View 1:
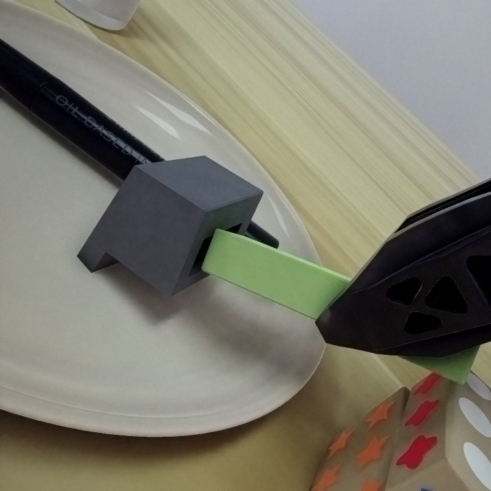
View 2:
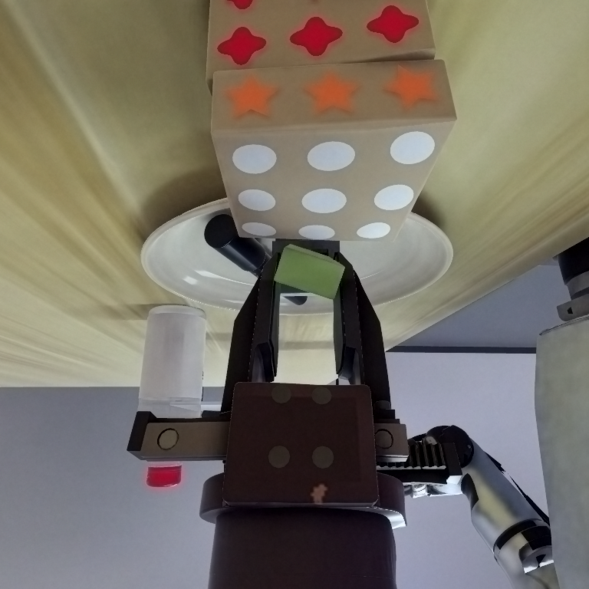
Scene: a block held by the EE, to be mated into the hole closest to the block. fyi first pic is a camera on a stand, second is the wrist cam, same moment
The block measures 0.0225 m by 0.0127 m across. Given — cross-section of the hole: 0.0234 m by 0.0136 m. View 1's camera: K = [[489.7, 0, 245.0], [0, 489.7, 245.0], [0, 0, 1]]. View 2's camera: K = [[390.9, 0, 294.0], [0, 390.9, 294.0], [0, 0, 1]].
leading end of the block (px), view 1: (223, 251)
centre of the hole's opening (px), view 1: (216, 248)
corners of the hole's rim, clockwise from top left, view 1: (204, 238), (242, 222), (226, 257), (187, 277)
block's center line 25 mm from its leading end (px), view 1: (297, 282)
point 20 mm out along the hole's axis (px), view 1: (270, 285)
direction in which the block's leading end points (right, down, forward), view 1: [-0.86, -0.35, 0.36]
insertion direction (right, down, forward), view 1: [-0.80, -0.53, 0.28]
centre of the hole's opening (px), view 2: (306, 261)
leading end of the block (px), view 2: (306, 261)
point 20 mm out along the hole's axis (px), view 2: (307, 255)
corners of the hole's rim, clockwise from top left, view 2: (285, 249), (328, 248), (328, 273), (285, 274)
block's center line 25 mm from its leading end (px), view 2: (307, 264)
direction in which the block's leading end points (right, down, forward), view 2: [0.01, -0.14, 0.99]
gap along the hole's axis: 2.2 mm
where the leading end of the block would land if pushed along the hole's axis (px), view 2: (306, 262)
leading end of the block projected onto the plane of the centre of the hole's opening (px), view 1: (217, 247)
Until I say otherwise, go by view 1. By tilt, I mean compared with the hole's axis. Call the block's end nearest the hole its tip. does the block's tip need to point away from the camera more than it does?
no
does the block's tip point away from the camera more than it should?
yes
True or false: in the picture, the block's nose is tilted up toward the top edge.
False
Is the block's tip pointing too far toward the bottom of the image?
Yes
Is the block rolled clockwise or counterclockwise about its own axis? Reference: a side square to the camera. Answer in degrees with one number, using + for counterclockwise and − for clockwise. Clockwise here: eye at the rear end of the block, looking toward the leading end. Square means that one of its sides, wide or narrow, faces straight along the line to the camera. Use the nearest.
+5
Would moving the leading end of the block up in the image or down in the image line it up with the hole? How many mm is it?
0.5 mm down
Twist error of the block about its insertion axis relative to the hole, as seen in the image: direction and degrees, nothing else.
clockwise 19°
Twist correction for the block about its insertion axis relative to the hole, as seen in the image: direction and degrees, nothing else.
counterclockwise 19°
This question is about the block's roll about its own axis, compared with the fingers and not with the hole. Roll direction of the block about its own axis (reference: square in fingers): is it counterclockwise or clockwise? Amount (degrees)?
19° clockwise
